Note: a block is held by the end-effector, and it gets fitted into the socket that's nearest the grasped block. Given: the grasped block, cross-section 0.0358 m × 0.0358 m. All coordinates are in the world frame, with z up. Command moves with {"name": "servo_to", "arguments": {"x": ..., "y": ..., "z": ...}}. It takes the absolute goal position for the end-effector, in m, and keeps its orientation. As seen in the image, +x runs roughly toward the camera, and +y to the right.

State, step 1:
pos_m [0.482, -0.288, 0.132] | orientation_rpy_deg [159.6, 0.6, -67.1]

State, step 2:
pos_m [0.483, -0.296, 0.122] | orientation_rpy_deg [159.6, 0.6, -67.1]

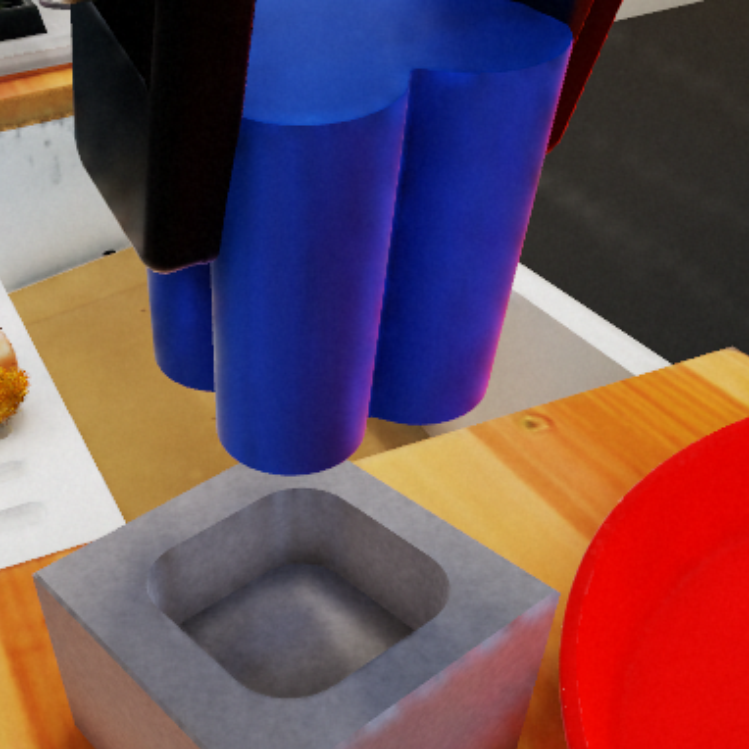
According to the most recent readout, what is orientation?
[159.6, 0.6, -67.1]

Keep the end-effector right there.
{"name": "servo_to", "arguments": {"x": 0.483, "y": -0.296, "z": 0.122}}
